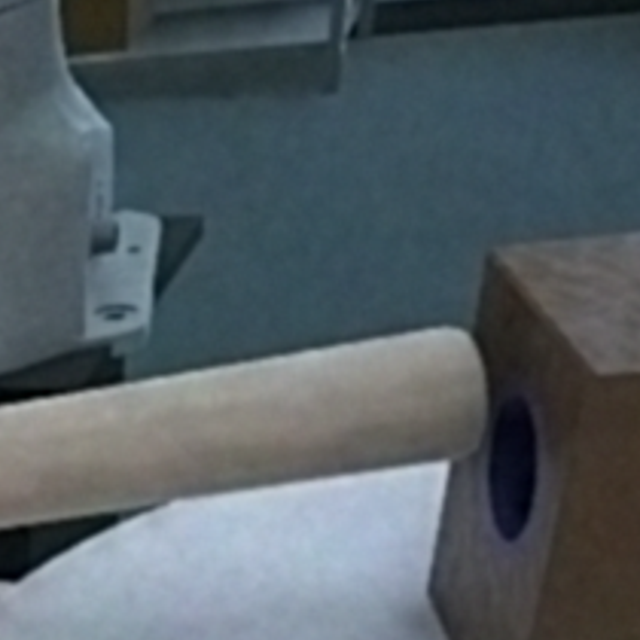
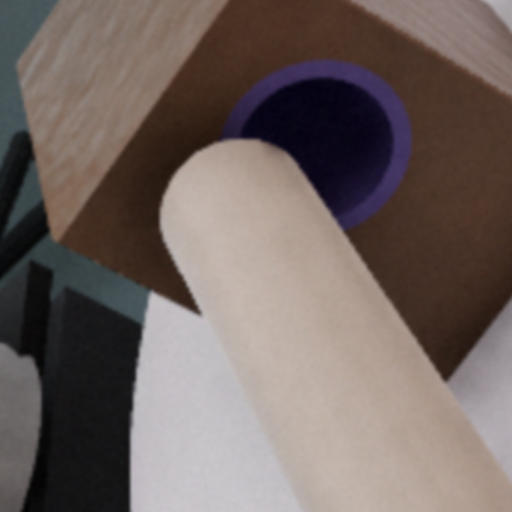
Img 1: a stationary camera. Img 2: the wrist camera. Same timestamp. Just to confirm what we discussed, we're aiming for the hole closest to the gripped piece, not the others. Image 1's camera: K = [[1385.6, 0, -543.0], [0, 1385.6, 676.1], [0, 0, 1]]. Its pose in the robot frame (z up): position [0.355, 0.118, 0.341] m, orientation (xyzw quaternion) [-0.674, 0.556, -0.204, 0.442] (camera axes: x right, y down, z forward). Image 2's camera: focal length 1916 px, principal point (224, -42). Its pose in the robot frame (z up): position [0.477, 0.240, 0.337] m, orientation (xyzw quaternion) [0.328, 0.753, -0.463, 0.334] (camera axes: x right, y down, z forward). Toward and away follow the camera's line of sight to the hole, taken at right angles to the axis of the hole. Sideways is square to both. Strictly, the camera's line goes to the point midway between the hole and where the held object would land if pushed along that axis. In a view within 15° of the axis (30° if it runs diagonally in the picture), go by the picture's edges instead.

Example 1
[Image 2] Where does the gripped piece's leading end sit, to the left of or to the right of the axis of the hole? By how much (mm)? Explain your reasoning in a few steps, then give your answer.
Leading end at (228, 198), hole at (315, 151)
Gap along the axis ≈ 3.0 mm
Pushed straight in, it lands at (223, 184)
Its miss has a component of 97.6 px to the left
Scale that way ≈ 9.49 px/mm
Offset = 97.6 / 9.49 = 10.3 mm
Final answer: 10.3 mm left
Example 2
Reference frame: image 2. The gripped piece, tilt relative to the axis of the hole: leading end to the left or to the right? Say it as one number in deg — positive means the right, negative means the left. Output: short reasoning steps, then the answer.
Leading end at (228, 198)
50 mm back along its center line: (405, 500)
If it were straight, that would be at (344, 492)
The difference has a component of 52.2 px to the right
At about 12.45 px/mm, that's 52.2 / 12.45 = 4.2 mm
Its rear end leans asin(4.2 / 50) = 5° that way, so its leading end points to the left
Final answer: -5
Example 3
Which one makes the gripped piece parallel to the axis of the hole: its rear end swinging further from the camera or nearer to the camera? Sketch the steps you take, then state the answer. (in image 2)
If it were straight, the gripped piece would be seen about 30° from end-on
It's seen about 34° from end-on
Its rear end leans 34 - 30 = 4° further from the camera, so its leading end points nearer to the camera
Final answer: nearer
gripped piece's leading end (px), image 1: (471, 390)
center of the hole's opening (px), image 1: (511, 468)
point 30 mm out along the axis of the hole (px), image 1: (218, 483)
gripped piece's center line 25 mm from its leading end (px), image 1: (232, 429)
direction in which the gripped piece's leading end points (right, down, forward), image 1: [0.91, -0.11, -0.40]
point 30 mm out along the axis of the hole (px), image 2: (389, 298)
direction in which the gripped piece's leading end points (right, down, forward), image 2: [-0.29, -0.38, 0.88]
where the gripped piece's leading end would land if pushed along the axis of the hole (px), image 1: (502, 388)
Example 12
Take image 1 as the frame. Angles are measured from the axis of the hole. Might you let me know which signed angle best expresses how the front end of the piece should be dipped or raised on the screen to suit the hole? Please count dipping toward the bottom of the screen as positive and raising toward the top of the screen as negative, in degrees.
+6°
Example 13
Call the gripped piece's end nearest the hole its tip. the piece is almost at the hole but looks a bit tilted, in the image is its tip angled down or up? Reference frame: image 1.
its tip is angled up.
